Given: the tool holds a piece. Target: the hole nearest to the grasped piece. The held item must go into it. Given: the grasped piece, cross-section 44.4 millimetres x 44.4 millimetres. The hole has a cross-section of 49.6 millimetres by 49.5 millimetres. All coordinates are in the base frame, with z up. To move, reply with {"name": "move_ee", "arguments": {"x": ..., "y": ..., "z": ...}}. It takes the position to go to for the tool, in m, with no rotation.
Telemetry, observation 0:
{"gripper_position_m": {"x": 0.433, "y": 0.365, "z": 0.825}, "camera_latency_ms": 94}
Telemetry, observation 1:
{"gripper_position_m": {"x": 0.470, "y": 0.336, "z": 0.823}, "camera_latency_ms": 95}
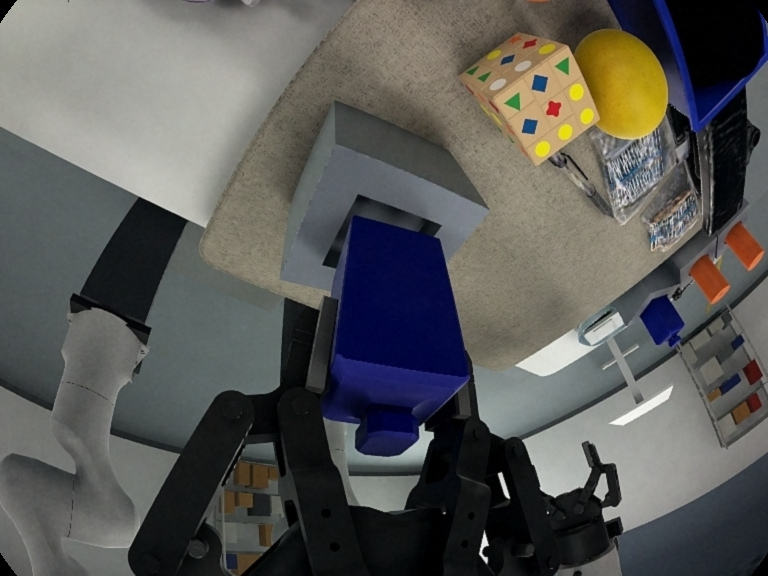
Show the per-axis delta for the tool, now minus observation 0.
{"x": 0.037, "y": -0.029, "z": -0.002}

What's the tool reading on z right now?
0.823

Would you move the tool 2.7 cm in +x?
{"name": "move_ee", "arguments": {"x": 0.497, "y": 0.336, "z": 0.823}}

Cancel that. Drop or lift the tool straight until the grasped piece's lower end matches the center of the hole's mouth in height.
{"name": "move_ee", "arguments": {"x": 0.470, "y": 0.336, "z": 0.811}}

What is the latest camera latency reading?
95 ms
